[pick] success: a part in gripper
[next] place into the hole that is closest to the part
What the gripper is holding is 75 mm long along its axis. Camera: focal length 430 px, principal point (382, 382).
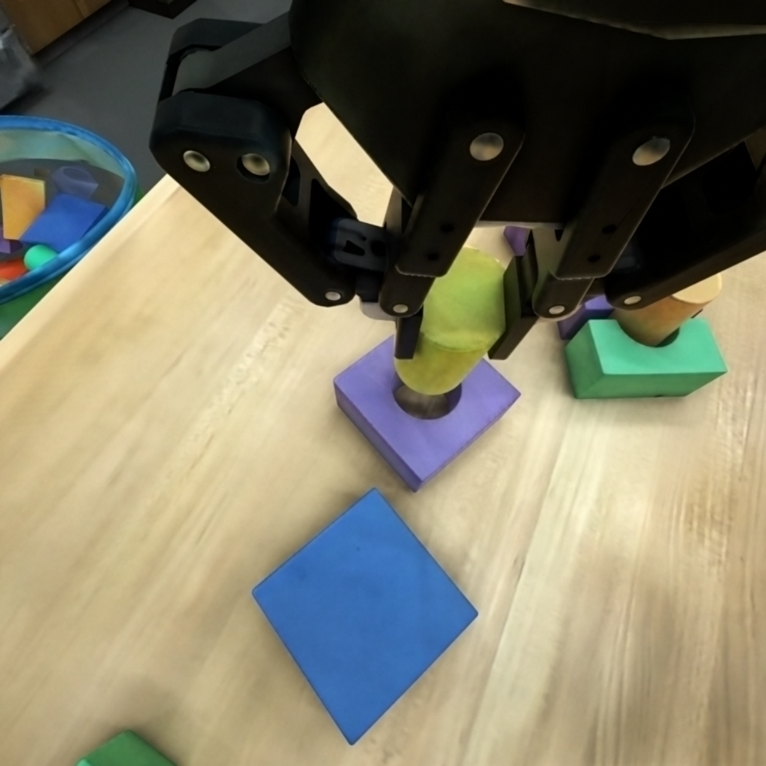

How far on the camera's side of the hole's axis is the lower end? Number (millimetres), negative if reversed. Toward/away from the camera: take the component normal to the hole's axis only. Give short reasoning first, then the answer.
Lower end at (431, 358), hole at (426, 386)
Gap along the axis ≈ 25.0 mm
Pushed straight in, it lands at (425, 379)
Its miss has a component of 6.9 px away from the camera
Scale that way ≈ 1.61 px/mm
Offset = 6.9 / 1.61 = 4.3 mm
Answer: -4.3
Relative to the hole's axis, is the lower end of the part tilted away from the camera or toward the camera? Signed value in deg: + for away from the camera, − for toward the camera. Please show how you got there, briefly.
If it were straight, the part would be seen about 29° from end-on
It's seen about 18° from end-on
Its rear end leans 29 - 18 = 11° toward the camera, so its lower end points away from the camera
Answer: 11
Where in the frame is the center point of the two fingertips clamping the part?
(449, 336)
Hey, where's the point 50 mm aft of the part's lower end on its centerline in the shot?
(448, 323)
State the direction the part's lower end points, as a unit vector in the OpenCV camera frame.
[-0.02, 0.22, 0.98]
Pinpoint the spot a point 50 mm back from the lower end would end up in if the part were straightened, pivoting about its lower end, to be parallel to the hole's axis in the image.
(448, 300)
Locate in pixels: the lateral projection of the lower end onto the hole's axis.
(432, 366)
